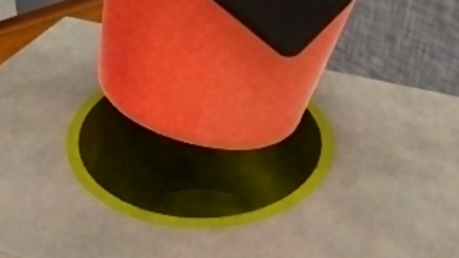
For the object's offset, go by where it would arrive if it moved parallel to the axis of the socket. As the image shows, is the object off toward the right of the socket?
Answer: No
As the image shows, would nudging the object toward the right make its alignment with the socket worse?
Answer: No
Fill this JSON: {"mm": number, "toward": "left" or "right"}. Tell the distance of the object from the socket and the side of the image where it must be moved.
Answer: {"mm": 0.6, "toward": "right"}
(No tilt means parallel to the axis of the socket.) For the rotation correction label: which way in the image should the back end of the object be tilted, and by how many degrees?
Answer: Left, 12°
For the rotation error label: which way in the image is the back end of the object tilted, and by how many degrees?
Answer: Right, 12°
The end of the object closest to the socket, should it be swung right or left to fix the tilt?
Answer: It should be swung right.
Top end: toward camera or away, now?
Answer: away
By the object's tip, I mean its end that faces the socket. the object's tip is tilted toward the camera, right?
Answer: yes
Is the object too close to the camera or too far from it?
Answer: Too far
